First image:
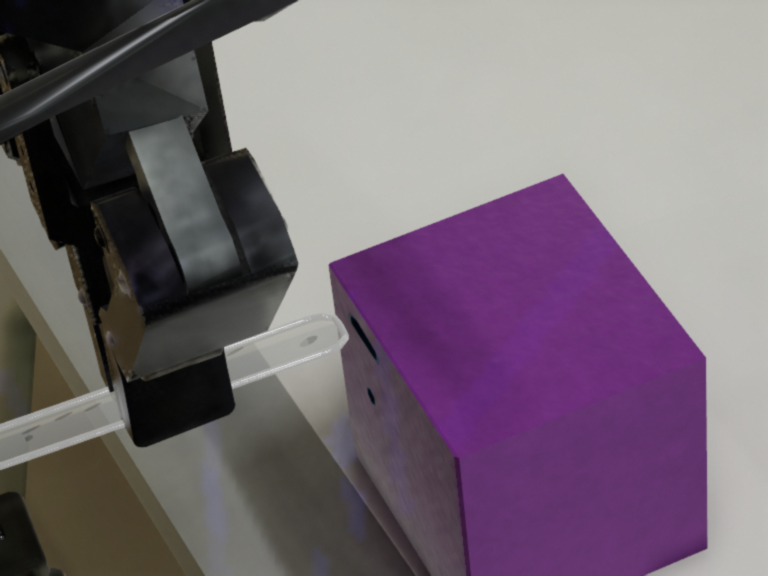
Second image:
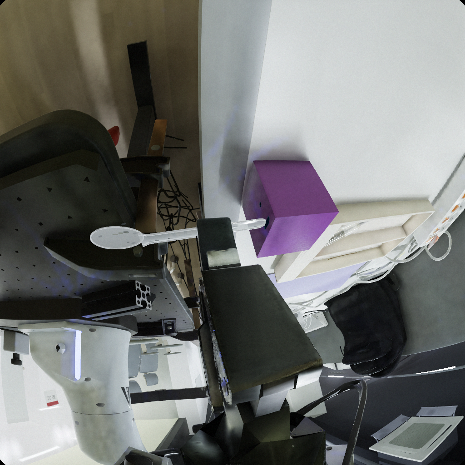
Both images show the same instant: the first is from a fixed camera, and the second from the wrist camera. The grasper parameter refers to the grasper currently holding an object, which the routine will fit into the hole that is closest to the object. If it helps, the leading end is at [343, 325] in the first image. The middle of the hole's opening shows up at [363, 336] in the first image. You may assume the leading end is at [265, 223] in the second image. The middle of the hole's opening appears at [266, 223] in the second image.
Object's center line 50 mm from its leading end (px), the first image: [104, 412]
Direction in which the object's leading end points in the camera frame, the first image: [0.91, -0.33, 0.25]
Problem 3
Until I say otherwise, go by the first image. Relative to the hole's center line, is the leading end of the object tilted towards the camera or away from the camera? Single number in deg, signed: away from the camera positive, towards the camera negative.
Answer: 0
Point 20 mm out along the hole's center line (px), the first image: [269, 372]
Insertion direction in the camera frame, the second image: [0.97, -0.11, 0.21]
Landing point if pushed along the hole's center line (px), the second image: [268, 222]
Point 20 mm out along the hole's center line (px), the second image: [239, 226]
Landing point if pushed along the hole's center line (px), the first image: [355, 320]
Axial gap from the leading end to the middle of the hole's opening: 3 mm
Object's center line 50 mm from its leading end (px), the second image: [192, 231]
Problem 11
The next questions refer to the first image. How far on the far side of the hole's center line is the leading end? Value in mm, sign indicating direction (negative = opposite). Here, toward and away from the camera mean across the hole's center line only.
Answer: 1
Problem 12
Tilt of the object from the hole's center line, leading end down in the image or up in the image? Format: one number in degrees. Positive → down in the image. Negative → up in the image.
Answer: 1
